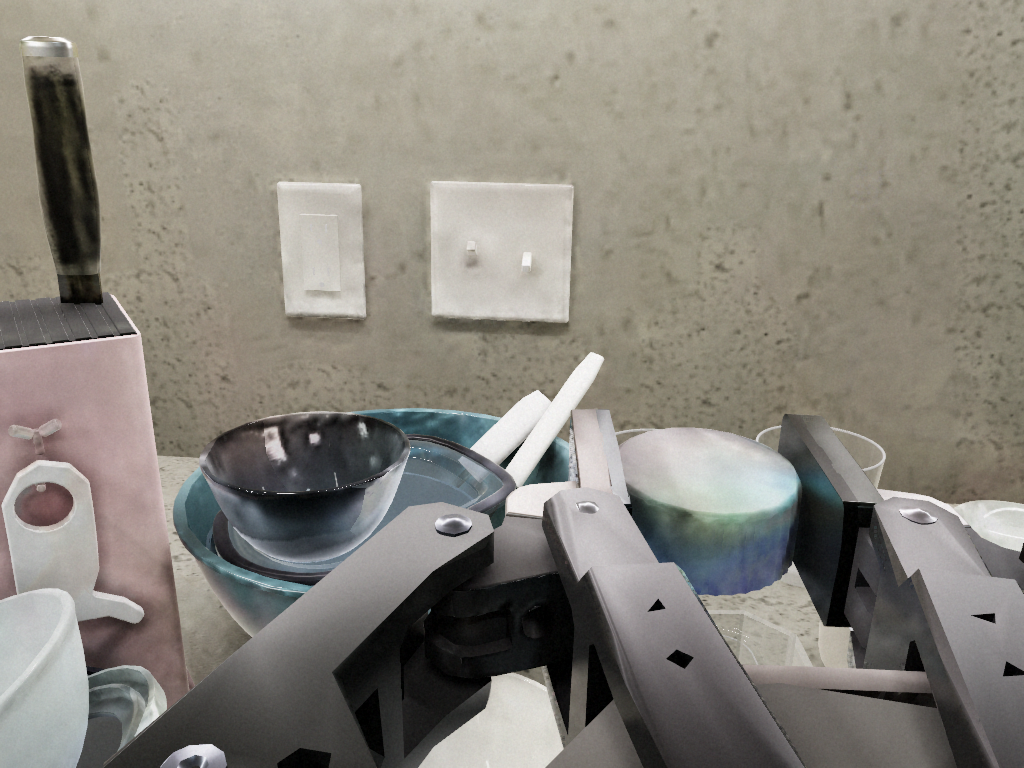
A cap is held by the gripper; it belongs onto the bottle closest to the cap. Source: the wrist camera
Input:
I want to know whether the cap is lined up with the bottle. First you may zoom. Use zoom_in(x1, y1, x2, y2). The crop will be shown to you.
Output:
zoom_in(520, 398, 890, 768)
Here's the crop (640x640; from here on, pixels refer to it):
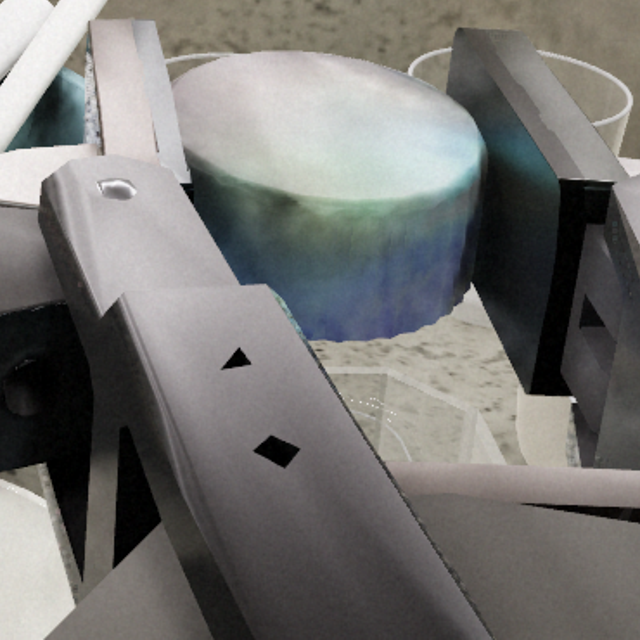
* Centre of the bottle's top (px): (368, 438)
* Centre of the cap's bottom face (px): (305, 246)
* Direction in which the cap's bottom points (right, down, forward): [-0.03, 0.92, 0.40]
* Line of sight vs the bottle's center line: 56°
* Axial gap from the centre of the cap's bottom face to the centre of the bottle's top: 18.6 mm
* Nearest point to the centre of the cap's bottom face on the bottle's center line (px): (386, 282)
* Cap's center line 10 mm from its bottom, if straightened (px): (314, 160)
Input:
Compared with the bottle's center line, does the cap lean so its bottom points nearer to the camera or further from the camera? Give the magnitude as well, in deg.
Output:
4° further
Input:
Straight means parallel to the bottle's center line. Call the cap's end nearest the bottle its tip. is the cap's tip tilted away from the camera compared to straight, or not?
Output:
yes
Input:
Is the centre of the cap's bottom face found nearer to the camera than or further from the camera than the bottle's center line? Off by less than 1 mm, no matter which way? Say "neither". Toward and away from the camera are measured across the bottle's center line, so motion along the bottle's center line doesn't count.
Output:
Further
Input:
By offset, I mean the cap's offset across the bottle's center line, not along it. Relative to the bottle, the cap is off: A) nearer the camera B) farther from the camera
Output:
B
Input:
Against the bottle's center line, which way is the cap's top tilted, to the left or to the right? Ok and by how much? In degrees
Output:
1° right
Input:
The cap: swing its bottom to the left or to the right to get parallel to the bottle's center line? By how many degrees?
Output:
1° right
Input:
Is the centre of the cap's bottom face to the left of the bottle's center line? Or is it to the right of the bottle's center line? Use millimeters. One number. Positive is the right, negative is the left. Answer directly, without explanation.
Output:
-8.5
